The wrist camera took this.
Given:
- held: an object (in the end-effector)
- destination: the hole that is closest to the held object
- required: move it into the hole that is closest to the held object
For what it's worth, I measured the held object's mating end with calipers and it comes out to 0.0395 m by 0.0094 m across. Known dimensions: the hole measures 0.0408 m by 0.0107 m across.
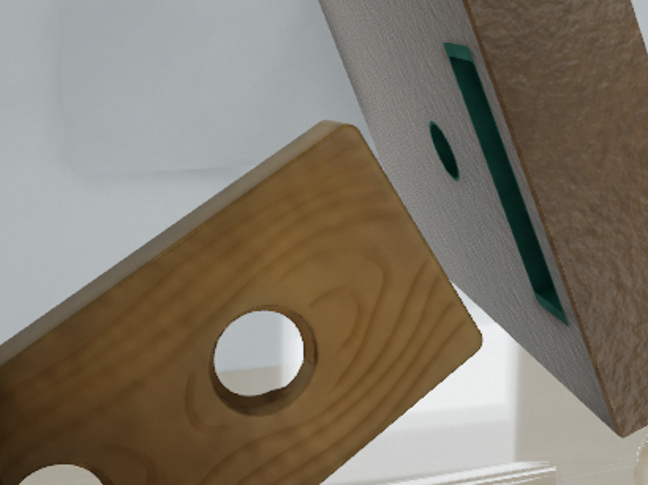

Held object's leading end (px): [410, 229]
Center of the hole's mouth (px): [505, 184]
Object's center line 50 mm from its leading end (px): [108, 462]
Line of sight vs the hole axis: 74°
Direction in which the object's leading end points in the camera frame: [0.77, -0.55, 0.30]
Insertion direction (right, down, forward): [0.90, -0.39, 0.20]
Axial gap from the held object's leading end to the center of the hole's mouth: 17 mm
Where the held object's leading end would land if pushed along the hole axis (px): [511, 182]
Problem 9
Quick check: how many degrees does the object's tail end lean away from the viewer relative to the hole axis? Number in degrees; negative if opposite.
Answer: -5
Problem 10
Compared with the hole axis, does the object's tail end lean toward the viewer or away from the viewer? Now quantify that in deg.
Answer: Toward, 5°
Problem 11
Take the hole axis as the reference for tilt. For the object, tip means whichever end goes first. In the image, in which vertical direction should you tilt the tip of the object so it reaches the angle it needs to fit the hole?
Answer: Down
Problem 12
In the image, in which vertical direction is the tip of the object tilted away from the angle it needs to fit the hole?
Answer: Up
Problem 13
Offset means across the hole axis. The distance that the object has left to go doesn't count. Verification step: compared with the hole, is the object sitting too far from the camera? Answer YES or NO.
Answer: NO
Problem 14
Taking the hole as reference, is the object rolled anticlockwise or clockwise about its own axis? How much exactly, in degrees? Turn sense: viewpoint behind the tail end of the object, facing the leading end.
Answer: Clockwise, 1°
